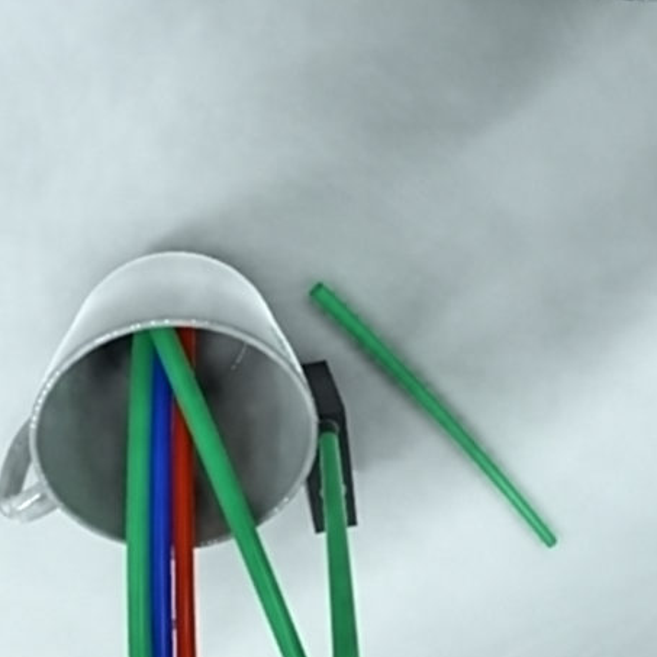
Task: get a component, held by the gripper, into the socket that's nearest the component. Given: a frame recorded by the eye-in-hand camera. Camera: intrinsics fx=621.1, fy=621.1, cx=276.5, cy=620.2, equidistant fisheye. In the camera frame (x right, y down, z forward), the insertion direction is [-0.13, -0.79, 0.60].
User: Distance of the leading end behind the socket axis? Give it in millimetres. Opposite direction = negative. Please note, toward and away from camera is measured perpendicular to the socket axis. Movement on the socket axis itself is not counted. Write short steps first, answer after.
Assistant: Leading end at (328, 439), socket at (324, 431)
Gap along the axis ≈ 6.0 mm
Pushed straight in, it lands at (325, 431)
Its miss has a component of 0.2 px away from the viewer
Scale that way ≈ 1.85 px/mm
Offset = 0.2 / 1.85 = 0.1 mm
Final answer: 0.1
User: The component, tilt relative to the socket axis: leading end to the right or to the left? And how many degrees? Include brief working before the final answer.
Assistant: Leading end at (328, 439)
50 mm back along its center line: (335, 524)
If it were straight, that would be at (353, 521)
The difference has a component of 18.8 px to the left
At about 2.75 px/mm, that's 18.8 / 2.75 = 6.8 mm
Its rear end leans asin(6.8 / 50) = 8° that way, so its leading end points to the right
Final answer: 8 deg right
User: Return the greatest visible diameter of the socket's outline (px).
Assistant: 25
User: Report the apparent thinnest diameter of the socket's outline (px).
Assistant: 20
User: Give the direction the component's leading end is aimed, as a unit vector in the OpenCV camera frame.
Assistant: [0.01, -0.82, 0.58]
